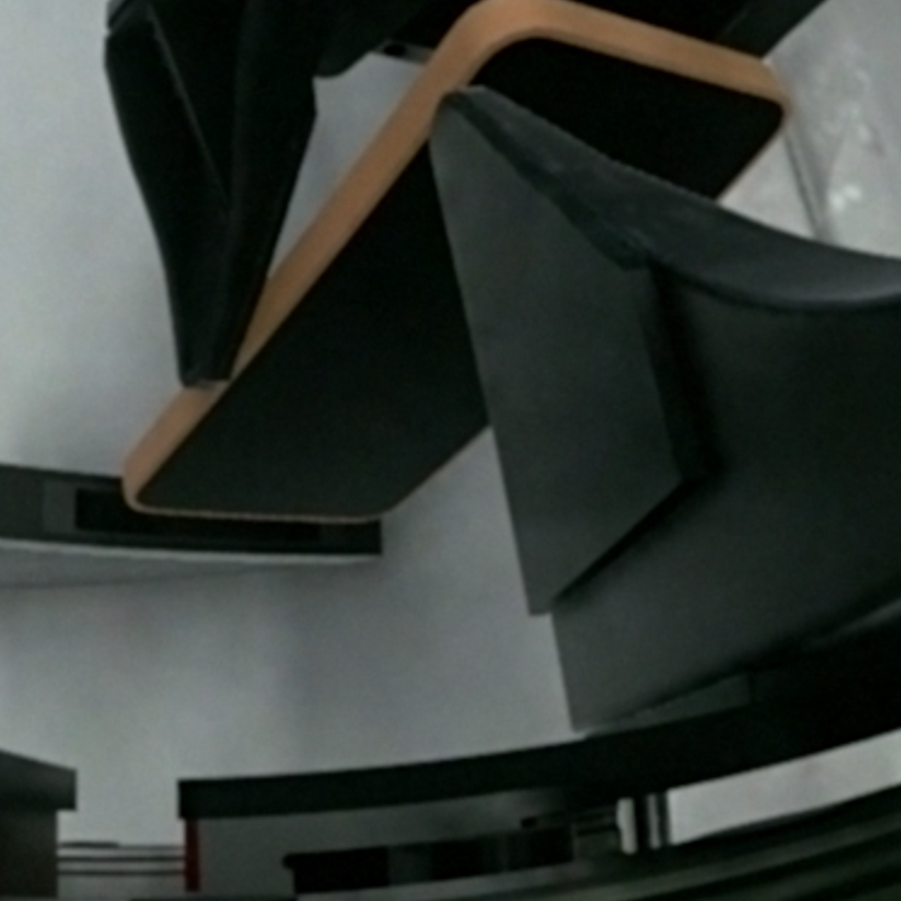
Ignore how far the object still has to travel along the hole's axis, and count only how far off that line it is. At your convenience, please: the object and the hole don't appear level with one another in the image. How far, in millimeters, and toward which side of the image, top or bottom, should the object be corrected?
Toward the bottom, 1.8 mm
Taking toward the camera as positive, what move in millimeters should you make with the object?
-1.9 mm
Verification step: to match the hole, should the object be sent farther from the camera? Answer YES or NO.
YES
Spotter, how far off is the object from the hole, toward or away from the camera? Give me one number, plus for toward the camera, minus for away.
+1.9 mm
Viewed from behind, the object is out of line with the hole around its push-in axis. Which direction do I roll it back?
Counterclockwise
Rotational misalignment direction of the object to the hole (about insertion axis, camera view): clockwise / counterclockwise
clockwise
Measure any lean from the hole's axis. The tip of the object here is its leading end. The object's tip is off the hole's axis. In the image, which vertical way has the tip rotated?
Down
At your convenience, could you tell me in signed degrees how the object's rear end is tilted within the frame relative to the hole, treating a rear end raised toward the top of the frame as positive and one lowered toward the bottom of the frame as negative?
+21°
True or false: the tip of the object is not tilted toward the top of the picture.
True
